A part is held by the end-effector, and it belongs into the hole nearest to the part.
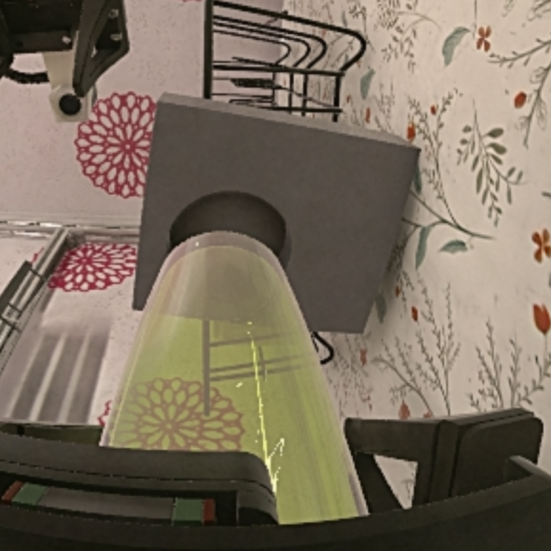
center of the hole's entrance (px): (229, 250)
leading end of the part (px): (221, 281)
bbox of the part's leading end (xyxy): [160, 230, 282, 326]
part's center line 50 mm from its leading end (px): (222, 356)
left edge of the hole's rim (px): (166, 254)
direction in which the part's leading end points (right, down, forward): [-0.06, -0.40, 0.91]
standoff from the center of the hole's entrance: 34.5 mm
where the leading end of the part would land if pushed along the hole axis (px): (219, 250)
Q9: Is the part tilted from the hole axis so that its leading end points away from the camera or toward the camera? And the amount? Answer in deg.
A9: toward, 7.1 degrees
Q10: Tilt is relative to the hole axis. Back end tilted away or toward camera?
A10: away
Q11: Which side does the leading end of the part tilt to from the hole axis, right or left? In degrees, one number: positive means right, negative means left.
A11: 1.8
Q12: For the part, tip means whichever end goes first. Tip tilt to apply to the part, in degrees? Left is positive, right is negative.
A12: +1.8°
